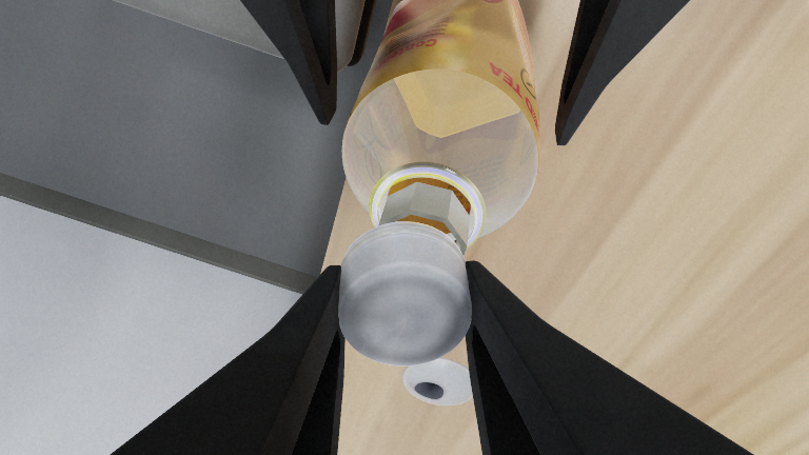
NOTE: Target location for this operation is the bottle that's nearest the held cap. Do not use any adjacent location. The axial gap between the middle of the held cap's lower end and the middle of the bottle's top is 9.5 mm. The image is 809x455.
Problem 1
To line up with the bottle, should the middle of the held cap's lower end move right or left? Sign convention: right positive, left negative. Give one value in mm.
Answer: +2

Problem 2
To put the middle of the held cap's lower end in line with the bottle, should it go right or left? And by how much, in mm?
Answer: right, 2 mm

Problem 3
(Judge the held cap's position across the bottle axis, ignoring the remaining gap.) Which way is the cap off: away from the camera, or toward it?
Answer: away

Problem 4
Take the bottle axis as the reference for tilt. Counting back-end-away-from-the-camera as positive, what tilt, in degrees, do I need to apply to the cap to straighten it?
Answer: 7 degrees

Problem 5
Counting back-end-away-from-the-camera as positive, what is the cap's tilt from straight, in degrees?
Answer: -7 degrees

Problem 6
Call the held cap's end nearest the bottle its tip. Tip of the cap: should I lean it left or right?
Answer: Right.

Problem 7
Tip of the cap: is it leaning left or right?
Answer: Left.

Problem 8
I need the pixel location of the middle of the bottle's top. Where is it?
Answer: (419, 248)

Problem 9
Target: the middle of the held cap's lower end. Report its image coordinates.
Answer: (403, 275)

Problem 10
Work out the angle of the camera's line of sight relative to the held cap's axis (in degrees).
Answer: 37°

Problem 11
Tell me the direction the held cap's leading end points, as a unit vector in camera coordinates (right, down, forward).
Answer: [-0.03, -0.53, 0.85]

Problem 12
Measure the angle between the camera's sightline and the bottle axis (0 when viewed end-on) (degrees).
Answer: 40°

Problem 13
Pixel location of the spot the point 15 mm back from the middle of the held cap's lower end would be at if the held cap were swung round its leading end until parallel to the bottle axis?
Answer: (392, 322)
